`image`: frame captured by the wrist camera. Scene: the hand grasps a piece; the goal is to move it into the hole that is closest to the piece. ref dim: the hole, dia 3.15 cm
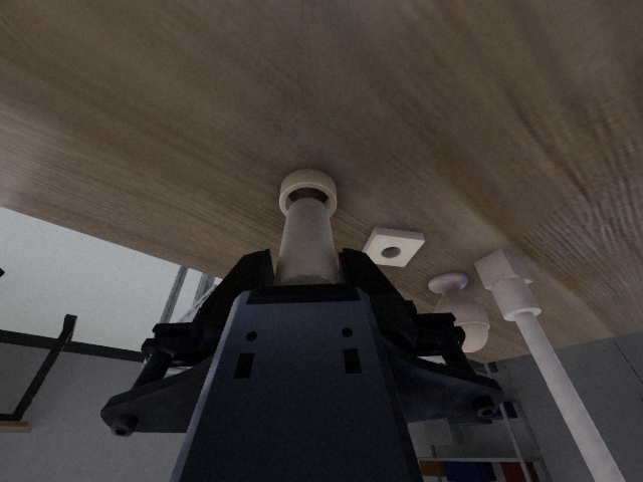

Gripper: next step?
Tilt the piece's rear end 24 degrees away from the camera, pivoting on its leading end. Move the piece 2.6 mm toward the camera. Then guide it straight in.
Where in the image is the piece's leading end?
(308, 217)
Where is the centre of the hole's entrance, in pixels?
(308, 205)
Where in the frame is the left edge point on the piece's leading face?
(286, 216)
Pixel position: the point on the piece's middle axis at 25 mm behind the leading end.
(307, 232)
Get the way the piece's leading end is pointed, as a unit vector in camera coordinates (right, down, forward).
[-0.04, -0.46, 0.89]
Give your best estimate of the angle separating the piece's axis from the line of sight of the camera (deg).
22
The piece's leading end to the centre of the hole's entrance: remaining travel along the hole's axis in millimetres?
9.0 mm
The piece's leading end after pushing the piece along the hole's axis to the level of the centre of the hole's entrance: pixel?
(308, 208)
